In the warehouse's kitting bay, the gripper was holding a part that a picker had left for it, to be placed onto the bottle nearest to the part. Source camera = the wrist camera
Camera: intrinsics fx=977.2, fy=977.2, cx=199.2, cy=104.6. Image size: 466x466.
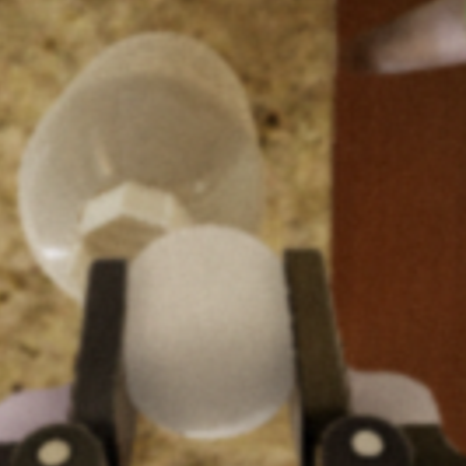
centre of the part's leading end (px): (207, 293)
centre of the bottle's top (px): (128, 269)
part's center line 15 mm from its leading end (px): (208, 351)
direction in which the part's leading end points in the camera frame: [-0.01, -0.45, 0.89]
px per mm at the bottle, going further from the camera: 5.3
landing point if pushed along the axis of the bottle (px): (207, 280)
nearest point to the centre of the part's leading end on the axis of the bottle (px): (125, 281)
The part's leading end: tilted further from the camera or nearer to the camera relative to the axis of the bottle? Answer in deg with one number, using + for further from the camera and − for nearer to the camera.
-17
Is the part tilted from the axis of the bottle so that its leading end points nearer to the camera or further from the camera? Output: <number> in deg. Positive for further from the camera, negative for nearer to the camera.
-17
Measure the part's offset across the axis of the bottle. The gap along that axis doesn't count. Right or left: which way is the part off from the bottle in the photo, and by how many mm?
Right, 14.2 mm
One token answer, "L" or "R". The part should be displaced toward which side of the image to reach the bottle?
L
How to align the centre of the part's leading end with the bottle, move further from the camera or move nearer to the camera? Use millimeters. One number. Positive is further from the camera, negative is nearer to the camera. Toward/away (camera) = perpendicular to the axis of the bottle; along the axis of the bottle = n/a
-0.9
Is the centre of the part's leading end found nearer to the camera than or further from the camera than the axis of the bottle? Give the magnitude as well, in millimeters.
0.9 mm further
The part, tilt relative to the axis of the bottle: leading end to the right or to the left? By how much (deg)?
2 degrees left
